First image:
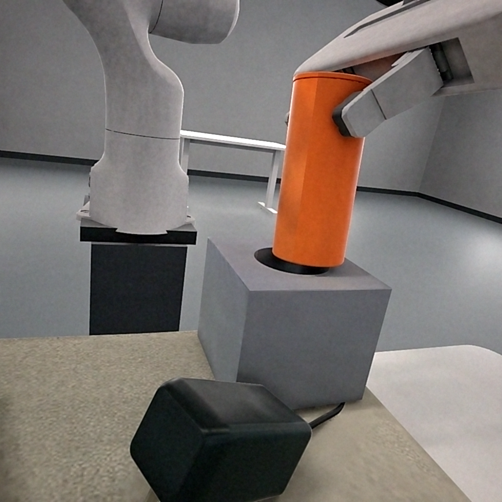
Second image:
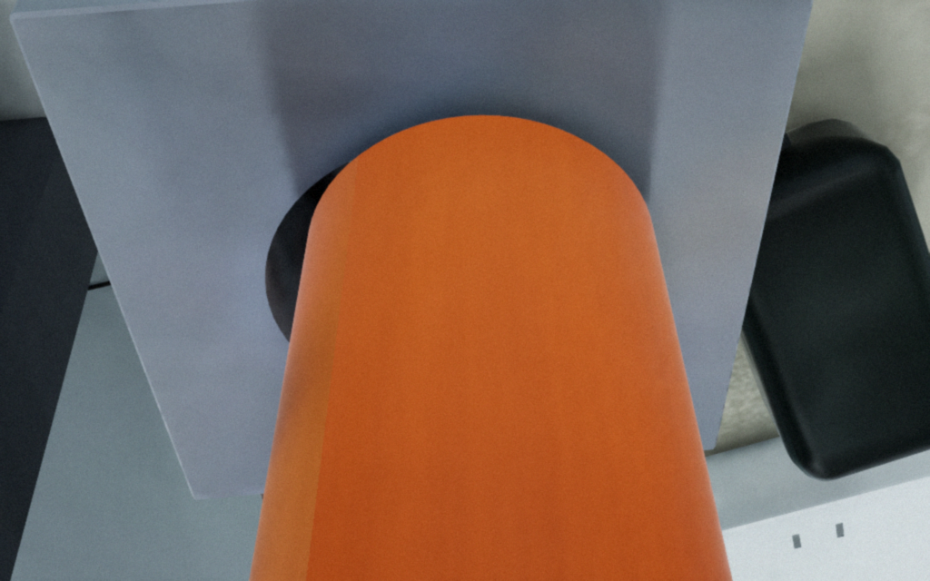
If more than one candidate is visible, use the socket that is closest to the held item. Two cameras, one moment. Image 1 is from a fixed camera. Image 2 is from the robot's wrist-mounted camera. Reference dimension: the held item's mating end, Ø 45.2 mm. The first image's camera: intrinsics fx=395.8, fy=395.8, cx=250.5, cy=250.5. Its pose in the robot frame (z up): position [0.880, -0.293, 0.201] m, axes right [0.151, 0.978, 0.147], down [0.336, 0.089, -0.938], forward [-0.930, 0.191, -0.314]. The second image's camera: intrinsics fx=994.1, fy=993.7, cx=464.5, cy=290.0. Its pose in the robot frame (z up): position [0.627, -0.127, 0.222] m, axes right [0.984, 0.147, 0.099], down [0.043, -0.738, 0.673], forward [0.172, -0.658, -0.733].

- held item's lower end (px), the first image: [307, 256]
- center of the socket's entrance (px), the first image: [291, 260]
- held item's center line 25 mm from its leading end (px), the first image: [313, 218]
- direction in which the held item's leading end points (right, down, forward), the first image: [-0.11, 0.97, 0.23]
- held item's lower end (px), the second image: [480, 257]
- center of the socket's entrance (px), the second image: [444, 282]
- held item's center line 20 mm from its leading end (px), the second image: [483, 370]
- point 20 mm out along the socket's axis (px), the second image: [457, 389]
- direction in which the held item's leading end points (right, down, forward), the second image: [-0.01, -0.68, 0.73]
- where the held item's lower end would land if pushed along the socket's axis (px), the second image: [476, 235]
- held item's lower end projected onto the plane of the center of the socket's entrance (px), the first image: [306, 263]
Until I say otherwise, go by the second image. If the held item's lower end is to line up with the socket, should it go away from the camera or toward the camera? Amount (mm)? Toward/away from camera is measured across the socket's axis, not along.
7.6 mm away
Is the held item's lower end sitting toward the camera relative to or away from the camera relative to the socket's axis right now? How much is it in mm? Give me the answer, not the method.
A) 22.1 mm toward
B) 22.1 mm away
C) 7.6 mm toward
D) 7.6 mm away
C
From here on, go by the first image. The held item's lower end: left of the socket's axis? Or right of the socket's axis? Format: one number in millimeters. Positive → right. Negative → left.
9.3
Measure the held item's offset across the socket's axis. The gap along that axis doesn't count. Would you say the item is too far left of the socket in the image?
No
